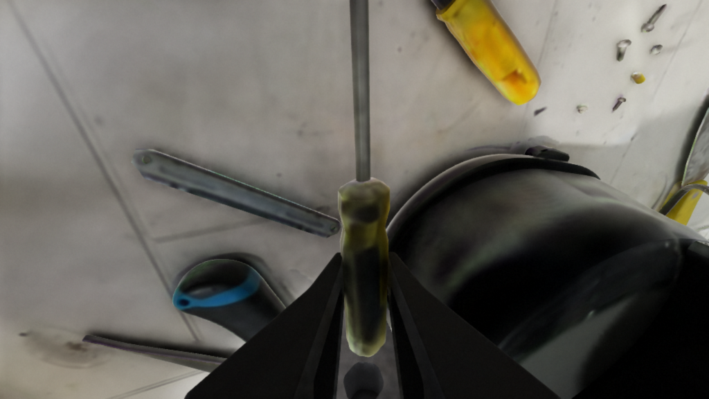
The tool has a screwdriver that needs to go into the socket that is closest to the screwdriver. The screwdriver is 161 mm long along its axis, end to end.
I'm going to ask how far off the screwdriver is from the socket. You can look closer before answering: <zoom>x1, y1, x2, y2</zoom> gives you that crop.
<zoom>240, 189, 450, 399</zoom>
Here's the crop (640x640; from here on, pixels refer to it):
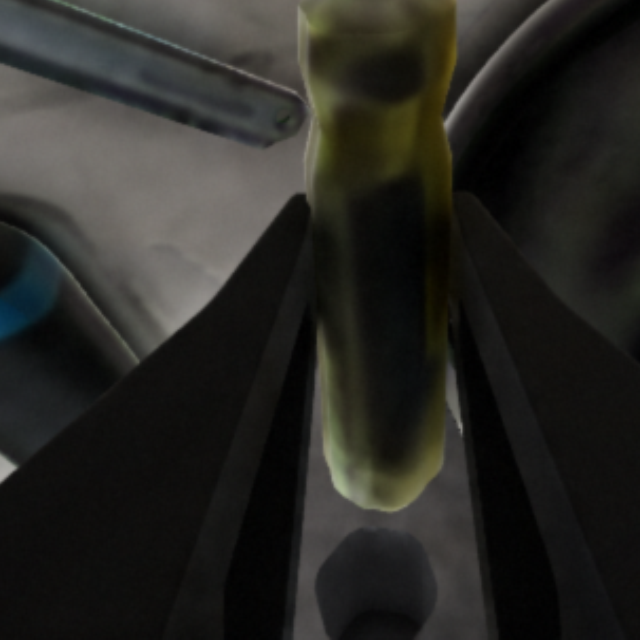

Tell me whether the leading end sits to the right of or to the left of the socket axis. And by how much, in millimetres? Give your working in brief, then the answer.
Leading end at (384, 476), socket at (375, 587)
Gap along the axis ≈ 38.0 mm
Pushed straight in, it lands at (388, 595)
Its miss has a component of 12.2 px right
Scale that way ≈ 5.22 px/mm
Offset = 12.2 / 5.22 = 2.3 mm
So: 2.3 mm right

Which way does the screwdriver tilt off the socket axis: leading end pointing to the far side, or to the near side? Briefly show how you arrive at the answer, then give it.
Leading end at (384, 476)
50 mm back along its center line: (378, 239)
If it were straight, that would be at (375, 258)
The difference has a component of 20.0 px to the far side
At about 5.24 px/mm, that's 20.0 / 5.24 = 3.8 mm
Its tail end leans asin(3.8 / 50) = 4° that way, so its leading end points to the near side
So: Near side

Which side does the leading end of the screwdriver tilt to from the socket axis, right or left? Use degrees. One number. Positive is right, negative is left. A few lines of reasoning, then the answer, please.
Leading end at (384, 476)
50 mm back along its center line: (378, 239)
If it were straight, that would be at (375, 258)
The difference has a component of 3.6 px right
At about 7.2 px/mm, that's 3.6 / 7.2 = 0.5 mm
Its tail end leans asin(0.5 / 50) = 1° that way, so its leading end points left
So: -1

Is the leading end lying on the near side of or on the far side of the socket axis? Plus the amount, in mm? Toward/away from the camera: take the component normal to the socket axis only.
1.6 mm to the near side
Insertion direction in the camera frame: [0.04, 0.87, 0.49]
